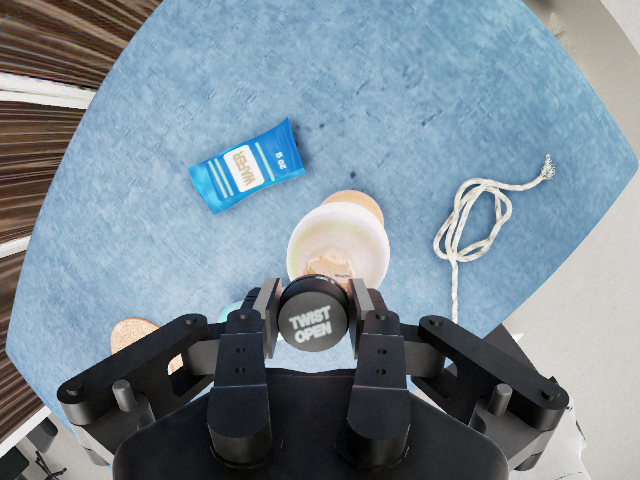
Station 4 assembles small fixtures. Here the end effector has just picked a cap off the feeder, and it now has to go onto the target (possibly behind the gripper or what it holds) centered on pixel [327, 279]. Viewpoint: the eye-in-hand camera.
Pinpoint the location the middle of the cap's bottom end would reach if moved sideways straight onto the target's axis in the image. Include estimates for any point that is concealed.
(323, 290)

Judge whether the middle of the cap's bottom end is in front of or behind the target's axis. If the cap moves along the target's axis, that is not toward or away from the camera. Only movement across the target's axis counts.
behind

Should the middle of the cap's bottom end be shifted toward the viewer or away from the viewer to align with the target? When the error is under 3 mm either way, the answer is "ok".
toward

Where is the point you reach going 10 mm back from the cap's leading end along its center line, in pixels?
(314, 316)

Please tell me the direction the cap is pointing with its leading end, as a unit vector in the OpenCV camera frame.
[0.00, -0.24, 0.97]

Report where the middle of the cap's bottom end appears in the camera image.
(314, 306)

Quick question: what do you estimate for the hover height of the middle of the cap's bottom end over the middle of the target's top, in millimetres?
15

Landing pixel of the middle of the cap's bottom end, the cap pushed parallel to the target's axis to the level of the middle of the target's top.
(318, 294)
